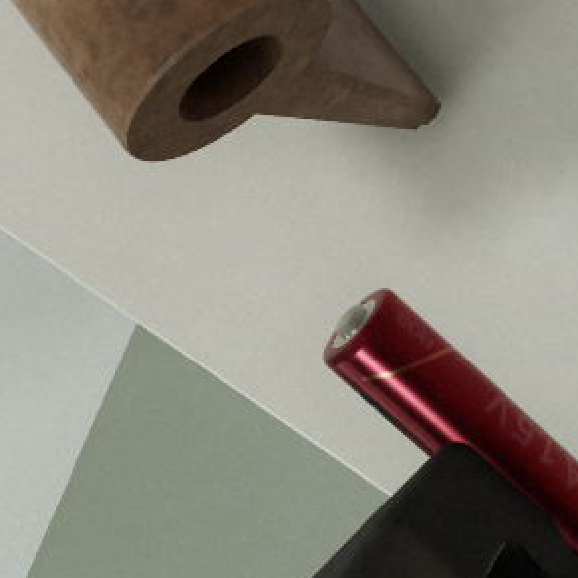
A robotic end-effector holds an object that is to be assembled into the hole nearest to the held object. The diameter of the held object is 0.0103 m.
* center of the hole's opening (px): (231, 79)
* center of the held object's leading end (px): (345, 316)
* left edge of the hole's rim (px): (180, 119)
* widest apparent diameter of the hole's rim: 128 px
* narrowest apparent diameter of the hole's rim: 48 px
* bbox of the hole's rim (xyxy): [178, 34, 283, 122]
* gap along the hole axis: 29.4 mm
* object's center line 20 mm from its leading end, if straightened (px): (469, 474)
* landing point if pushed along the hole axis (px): (173, 96)

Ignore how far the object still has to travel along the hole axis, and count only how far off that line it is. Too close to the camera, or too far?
Too close.

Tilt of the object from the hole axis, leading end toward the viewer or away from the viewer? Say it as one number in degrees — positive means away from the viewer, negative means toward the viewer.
-27

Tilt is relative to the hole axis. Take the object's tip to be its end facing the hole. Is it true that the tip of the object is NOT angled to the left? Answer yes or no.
no

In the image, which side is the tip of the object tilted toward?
Left
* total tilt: 28 degrees
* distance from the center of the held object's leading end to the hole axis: 8.5 mm
